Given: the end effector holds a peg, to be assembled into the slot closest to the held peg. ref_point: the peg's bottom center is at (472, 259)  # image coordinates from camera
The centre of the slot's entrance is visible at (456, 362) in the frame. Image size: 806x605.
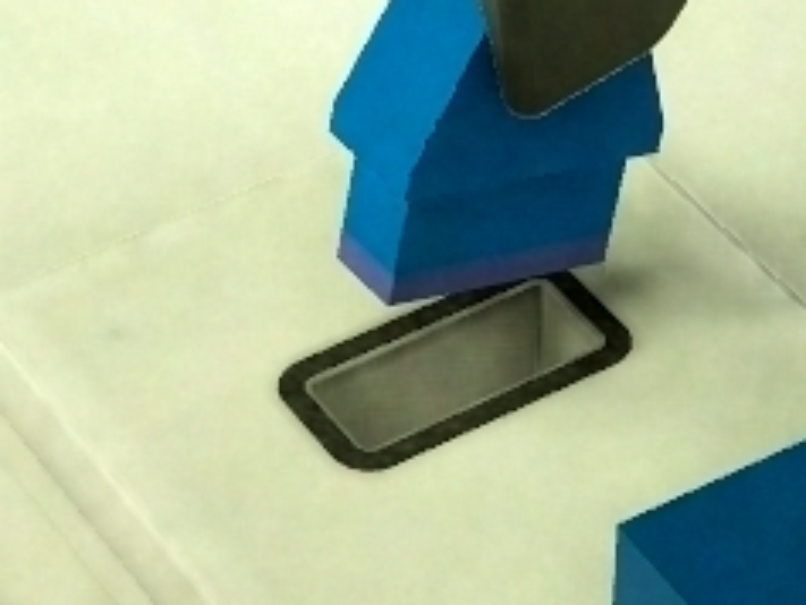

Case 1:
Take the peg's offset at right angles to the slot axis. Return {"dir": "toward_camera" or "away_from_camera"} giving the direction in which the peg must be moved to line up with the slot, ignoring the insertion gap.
{"dir": "toward_camera"}
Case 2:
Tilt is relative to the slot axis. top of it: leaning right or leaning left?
right
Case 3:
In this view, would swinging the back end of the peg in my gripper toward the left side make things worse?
No
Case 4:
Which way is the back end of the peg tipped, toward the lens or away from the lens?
Away from the lens
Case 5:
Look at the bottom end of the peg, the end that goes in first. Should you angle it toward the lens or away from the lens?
away
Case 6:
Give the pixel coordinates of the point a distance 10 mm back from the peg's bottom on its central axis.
(496, 135)
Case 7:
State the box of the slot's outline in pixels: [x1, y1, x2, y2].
[307, 280, 602, 449]
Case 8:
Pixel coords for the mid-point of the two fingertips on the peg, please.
(538, 32)
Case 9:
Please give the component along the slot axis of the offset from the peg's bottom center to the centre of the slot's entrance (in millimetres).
6 mm
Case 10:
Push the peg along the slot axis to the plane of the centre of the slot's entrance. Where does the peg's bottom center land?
(470, 327)
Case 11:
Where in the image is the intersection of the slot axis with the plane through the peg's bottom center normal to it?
(457, 294)
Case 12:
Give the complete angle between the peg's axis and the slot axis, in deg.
14 deg
